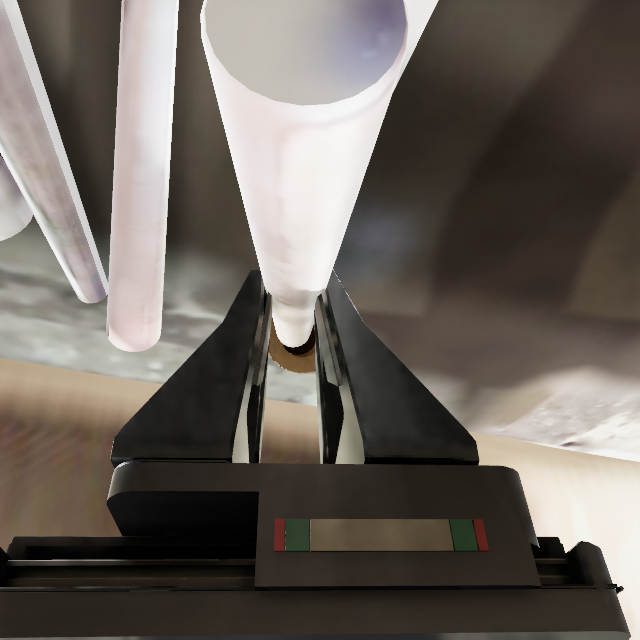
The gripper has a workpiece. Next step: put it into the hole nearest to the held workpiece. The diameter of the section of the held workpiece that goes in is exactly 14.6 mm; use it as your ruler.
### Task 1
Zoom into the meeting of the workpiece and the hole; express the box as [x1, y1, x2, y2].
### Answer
[240, 270, 360, 390]
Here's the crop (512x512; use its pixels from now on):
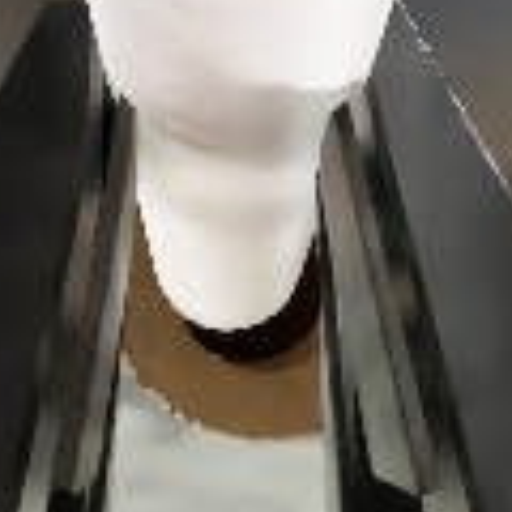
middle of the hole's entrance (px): (265, 281)
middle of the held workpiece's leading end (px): (228, 260)
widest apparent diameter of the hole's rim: 182 px
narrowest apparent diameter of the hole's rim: 180 px
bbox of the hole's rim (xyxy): [174, 190, 355, 372]
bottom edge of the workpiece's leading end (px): (228, 332)
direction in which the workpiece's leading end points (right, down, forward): [-0.05, 0.23, 0.97]
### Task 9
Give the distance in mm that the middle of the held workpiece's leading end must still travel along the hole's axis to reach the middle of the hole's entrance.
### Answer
Hard to tell when looking along the axis: probably 0 to 13 mm. A look from the side would help.
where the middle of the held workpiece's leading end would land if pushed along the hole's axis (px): (224, 260)
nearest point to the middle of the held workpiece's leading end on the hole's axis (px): (270, 281)
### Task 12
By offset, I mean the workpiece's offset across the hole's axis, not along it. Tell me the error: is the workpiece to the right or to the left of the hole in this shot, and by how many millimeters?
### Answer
To the left, 3.8 millimeters
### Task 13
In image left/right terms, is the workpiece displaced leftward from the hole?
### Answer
Yes
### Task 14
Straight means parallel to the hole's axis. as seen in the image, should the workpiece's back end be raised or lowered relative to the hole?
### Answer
it should be lowered.
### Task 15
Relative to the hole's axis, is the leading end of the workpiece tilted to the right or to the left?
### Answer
right
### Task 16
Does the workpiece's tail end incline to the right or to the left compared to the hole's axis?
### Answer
left
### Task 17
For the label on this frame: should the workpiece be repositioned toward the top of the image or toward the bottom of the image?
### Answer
Bottom
